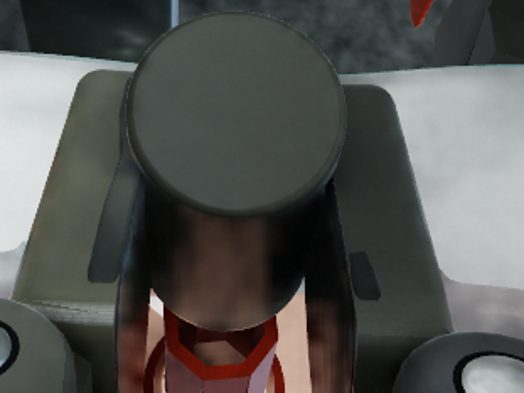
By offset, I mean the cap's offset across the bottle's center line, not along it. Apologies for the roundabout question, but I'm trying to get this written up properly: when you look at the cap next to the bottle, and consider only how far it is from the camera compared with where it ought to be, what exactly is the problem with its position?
It's too far from the camera
